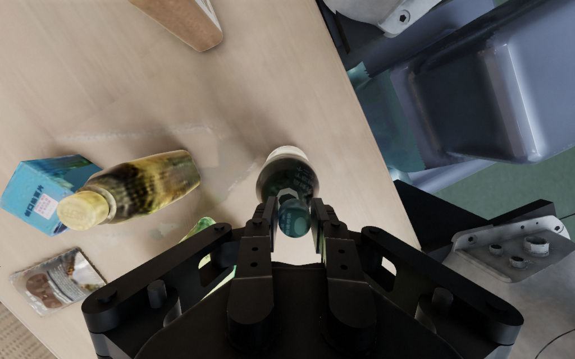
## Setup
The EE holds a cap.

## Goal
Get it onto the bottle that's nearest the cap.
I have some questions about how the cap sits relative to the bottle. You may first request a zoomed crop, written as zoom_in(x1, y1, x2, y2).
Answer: zoom_in(240, 150, 340, 250)
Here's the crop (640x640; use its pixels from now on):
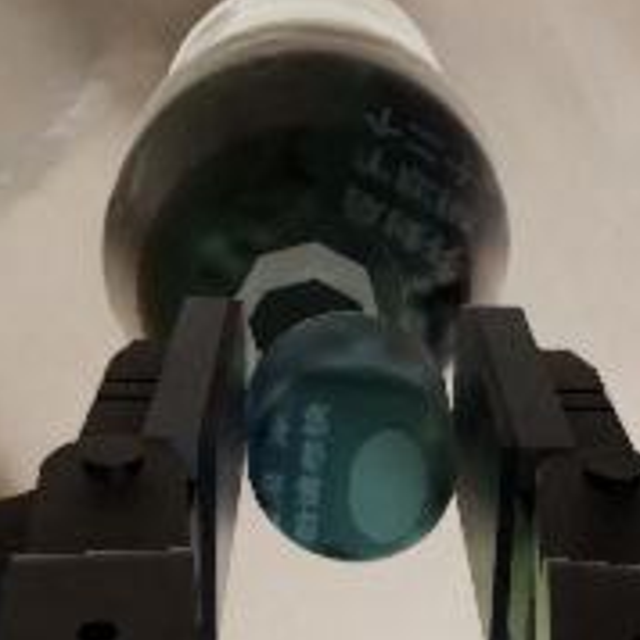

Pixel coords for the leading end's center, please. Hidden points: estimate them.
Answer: x=348, y=406

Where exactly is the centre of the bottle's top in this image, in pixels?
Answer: x=306, y=342

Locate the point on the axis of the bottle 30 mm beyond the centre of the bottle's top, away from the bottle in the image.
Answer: x=307, y=439

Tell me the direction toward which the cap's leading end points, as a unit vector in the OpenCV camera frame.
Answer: [0.00, -0.30, 0.95]

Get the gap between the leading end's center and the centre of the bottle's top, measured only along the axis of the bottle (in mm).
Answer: 14

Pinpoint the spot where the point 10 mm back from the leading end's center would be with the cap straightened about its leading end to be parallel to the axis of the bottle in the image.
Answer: x=351, y=442

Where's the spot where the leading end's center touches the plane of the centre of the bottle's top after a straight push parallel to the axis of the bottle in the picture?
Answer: x=344, y=364

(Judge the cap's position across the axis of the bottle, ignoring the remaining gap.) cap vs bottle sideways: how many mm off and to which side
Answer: 5 mm, right

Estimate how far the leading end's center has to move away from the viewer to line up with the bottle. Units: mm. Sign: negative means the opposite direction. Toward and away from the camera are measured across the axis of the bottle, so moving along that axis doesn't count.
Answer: -3

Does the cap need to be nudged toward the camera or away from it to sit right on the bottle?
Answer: Toward it

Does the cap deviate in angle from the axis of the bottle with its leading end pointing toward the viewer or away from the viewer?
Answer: Toward

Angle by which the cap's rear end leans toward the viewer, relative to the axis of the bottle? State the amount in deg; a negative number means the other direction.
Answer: -4
